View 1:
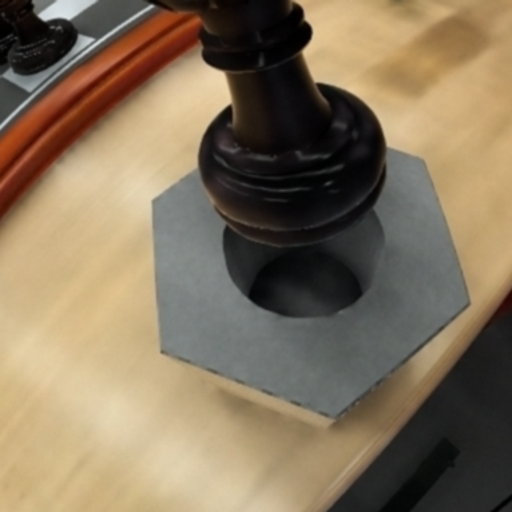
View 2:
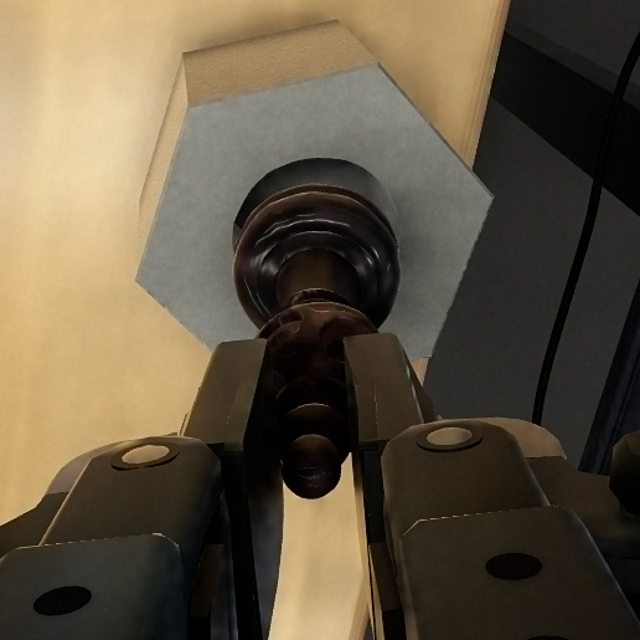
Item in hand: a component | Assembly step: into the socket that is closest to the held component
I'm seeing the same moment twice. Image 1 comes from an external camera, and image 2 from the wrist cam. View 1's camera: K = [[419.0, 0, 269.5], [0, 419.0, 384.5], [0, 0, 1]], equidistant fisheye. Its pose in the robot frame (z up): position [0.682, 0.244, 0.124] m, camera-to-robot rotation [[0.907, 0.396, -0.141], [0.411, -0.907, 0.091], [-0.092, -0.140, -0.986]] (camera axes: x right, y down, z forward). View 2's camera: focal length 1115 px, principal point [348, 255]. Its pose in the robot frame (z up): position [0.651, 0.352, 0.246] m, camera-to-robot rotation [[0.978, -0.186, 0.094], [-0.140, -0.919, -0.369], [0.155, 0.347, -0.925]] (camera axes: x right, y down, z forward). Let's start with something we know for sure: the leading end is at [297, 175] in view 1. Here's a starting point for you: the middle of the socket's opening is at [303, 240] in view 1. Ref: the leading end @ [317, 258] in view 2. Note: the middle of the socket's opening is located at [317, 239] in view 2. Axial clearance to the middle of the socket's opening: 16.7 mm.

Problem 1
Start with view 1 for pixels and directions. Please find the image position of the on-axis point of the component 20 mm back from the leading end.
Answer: [270, 80]

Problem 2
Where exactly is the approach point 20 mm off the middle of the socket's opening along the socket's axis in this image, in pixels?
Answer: [300, 179]

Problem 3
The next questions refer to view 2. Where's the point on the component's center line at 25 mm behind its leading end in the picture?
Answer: [316, 320]

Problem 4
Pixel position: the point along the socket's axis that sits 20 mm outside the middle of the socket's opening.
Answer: [332, 278]

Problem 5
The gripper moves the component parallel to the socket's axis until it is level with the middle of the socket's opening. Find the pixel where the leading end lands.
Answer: [305, 227]

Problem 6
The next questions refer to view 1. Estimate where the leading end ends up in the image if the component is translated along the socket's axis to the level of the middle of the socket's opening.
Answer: [300, 225]

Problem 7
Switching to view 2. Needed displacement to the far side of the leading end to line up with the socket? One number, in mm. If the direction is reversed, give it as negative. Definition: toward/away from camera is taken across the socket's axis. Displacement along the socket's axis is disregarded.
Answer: 3

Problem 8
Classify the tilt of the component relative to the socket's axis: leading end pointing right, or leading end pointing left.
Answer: right

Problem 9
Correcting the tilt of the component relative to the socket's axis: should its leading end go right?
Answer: no
